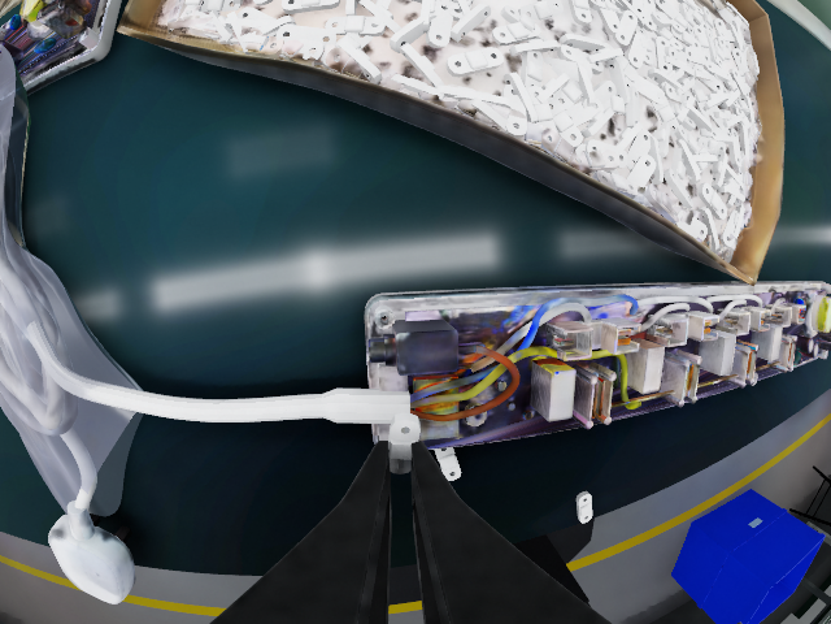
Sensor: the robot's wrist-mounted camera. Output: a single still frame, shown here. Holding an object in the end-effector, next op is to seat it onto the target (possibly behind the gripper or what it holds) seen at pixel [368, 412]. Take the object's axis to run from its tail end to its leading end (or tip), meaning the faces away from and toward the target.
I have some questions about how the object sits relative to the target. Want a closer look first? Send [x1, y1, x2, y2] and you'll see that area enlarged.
[270, 280, 520, 530]
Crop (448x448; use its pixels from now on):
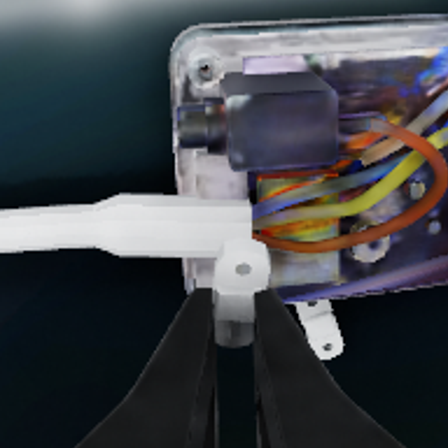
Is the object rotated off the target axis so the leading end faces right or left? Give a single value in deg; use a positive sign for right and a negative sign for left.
+6
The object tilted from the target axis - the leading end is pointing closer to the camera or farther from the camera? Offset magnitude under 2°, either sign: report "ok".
closer
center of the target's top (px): (177, 237)
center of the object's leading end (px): (237, 289)
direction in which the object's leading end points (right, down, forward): [-0.04, -0.42, 0.91]
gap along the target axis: 22.4 mm
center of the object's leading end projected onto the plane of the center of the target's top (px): (225, 233)
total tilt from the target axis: 17°
